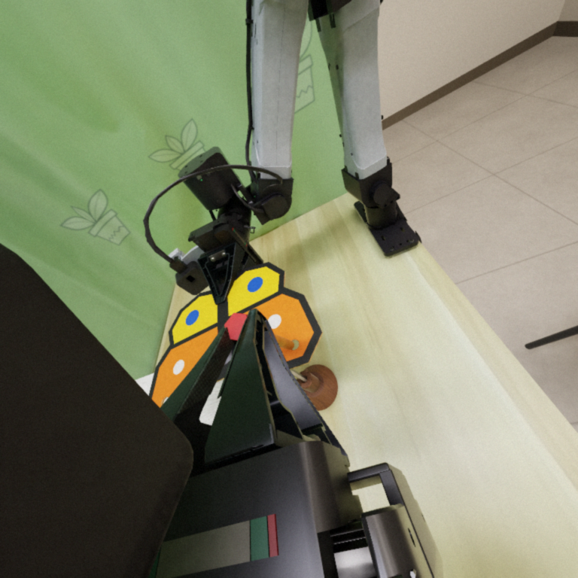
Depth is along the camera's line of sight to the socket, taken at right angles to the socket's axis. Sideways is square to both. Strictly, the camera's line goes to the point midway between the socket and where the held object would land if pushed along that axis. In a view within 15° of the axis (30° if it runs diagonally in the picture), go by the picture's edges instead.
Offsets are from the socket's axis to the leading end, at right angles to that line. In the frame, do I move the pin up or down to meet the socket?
up
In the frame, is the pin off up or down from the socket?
down
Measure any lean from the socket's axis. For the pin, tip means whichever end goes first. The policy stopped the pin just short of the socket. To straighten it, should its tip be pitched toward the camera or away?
Its tip should be pitched toward the camera.
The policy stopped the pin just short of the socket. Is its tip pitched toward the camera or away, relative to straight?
Its tip is pitched away from the camera.
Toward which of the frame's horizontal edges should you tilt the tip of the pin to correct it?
Toward the bottom edge
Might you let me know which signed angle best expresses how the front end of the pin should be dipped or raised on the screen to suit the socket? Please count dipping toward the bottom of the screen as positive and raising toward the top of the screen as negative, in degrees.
+7°
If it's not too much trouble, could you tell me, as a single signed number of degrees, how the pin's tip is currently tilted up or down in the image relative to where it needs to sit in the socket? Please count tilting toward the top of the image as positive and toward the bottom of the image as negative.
+7°
